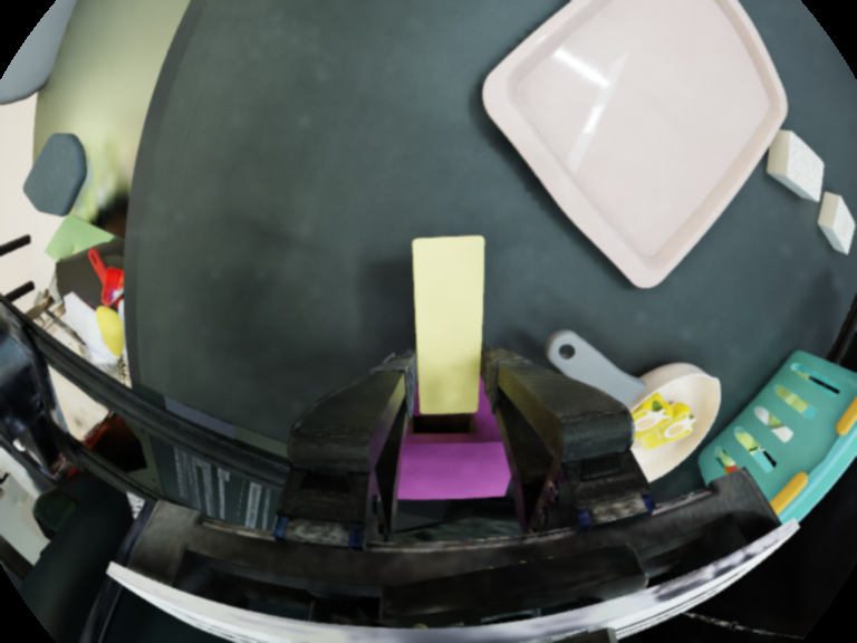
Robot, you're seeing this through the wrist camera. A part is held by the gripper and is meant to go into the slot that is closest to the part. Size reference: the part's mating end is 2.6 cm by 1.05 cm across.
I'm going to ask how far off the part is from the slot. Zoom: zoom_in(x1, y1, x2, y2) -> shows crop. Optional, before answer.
zoom_in(240, 160, 570, 490)
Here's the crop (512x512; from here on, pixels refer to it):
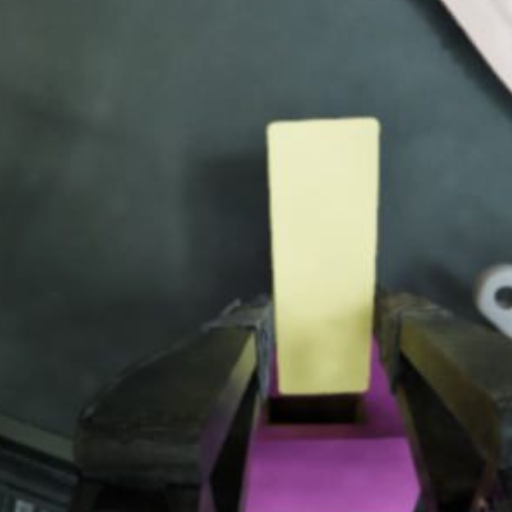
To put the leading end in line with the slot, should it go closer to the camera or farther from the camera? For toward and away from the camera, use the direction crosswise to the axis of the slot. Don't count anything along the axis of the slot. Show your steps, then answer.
Leading end at (323, 385), slot at (314, 410)
Gap along the axis ≈ 8.7 mm
Pushed straight in, it lands at (321, 407)
Its miss has a component of 3.6 px farther from the camera
Scale that way ≈ 2.2 px/mm
Offset = 3.6 / 2.2 = 1.6 mm
=> Closer
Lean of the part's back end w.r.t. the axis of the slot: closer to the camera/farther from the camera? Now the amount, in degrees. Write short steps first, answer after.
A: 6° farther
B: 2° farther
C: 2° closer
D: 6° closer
If it were straight, the part would be seen about 50° from end-on
It's seen about 56° from end-on
Its back end leans 56 - 50 = 6° farther from the camera, so its leading end points closer to the camera
=> A
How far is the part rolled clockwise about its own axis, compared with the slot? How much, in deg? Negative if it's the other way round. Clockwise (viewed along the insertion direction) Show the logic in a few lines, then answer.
Across its leading end, its midline runs from (279, 386) to (366, 383)
Matched to the slot, that would run from (279, 387) to (366, 383)
So it's rolled about 2° clockwise
=> 2
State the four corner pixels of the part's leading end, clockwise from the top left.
(280, 377), (364, 374), (368, 393), (279, 396)
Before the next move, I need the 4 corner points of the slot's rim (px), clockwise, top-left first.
(268, 396), (357, 396), (362, 423), (268, 424)
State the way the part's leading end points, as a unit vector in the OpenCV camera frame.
[0.03, 0.94, 0.34]
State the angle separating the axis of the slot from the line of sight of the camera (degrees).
47°
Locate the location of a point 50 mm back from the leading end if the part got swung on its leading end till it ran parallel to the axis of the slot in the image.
(334, 228)
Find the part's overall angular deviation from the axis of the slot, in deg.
6°
